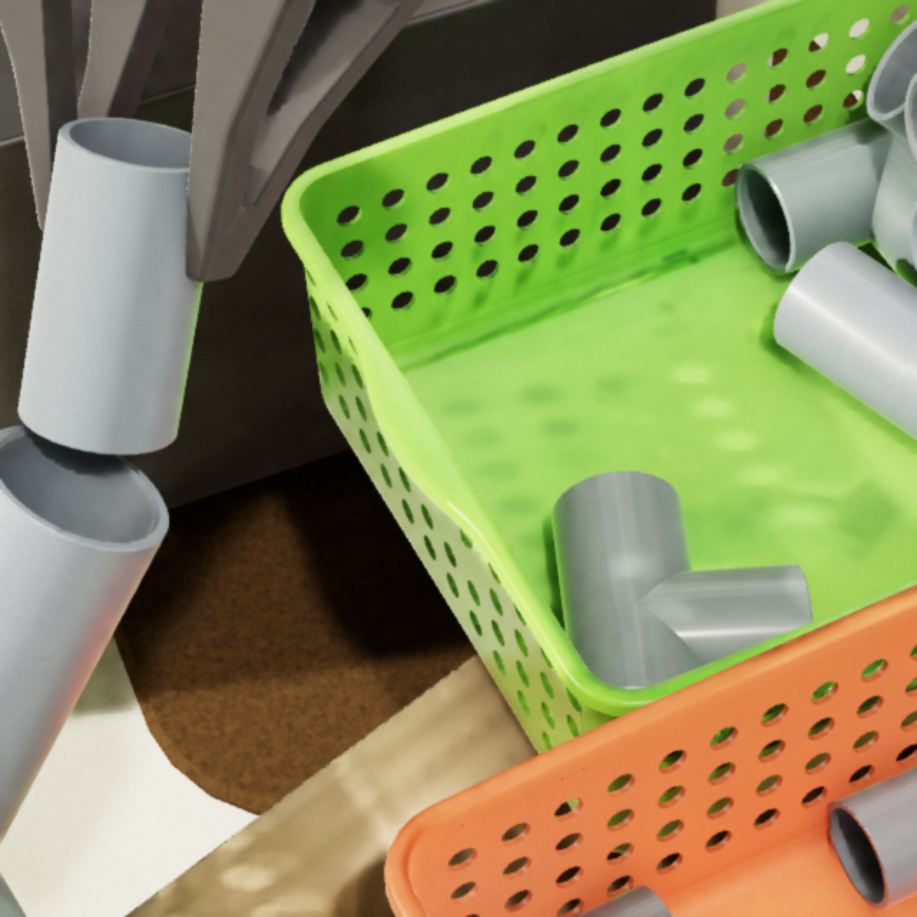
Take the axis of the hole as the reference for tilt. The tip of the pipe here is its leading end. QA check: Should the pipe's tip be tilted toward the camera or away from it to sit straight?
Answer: The tip should be tilted 5° away from the camera.

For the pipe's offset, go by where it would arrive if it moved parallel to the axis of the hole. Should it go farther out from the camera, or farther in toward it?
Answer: Farther in toward the camera, 12.8 mm.

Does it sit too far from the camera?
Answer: Yes.

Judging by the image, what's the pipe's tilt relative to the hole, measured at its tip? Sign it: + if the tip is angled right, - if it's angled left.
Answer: 16°

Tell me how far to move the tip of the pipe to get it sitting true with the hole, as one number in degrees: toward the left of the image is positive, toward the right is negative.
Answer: 16°
